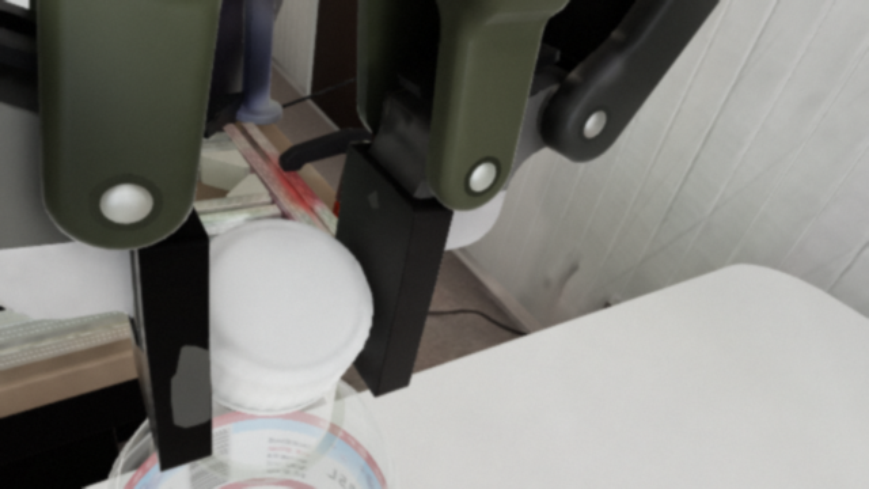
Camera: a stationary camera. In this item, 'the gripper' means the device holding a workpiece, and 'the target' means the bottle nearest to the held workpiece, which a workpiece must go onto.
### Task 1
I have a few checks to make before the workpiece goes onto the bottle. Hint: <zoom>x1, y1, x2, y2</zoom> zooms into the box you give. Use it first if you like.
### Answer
<zoom>70, 139, 420, 489</zoom>
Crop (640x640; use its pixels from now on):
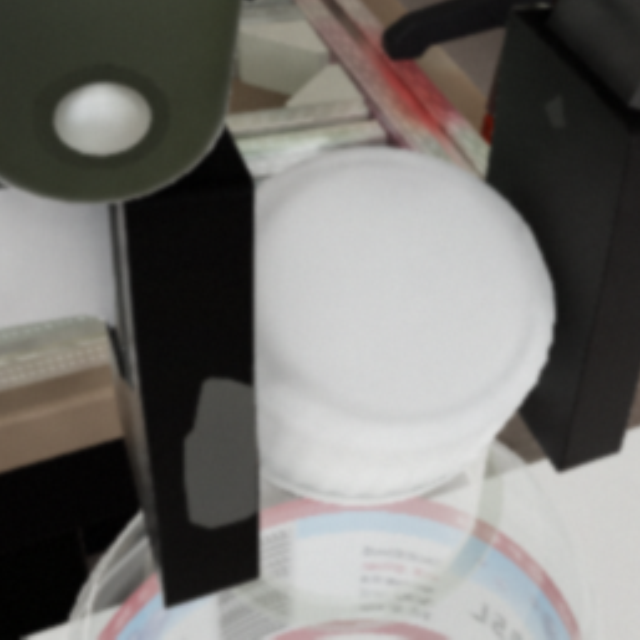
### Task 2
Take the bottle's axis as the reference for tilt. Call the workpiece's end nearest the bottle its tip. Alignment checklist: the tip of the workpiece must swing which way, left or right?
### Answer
right
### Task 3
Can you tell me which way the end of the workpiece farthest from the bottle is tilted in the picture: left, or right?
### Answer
Right
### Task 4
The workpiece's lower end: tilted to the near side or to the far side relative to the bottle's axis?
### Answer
far side
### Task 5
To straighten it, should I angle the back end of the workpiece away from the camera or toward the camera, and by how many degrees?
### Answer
Away from the camera, 23 degrees
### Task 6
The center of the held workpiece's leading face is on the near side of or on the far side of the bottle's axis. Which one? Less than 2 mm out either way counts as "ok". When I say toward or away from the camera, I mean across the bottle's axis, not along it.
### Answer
ok
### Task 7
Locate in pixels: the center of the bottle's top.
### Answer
[360, 490]
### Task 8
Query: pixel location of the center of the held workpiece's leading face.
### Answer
[365, 350]
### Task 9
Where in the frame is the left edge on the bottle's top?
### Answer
[203, 494]
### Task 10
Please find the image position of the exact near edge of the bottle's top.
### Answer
[352, 623]
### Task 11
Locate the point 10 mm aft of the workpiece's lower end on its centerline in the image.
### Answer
[385, 305]
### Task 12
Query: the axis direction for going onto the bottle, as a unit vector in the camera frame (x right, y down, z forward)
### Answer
[-0.21, 0.81, 0.54]
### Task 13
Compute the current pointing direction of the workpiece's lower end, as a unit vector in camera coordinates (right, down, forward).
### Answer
[-0.41, 0.50, 0.76]
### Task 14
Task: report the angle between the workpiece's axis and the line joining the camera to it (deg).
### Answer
24 degrees
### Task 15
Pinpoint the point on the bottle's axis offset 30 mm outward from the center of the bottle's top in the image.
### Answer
[374, 269]
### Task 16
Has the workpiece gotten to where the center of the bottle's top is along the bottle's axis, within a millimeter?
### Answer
no
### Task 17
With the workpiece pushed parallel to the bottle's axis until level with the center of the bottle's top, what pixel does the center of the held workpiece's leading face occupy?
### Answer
[357, 494]
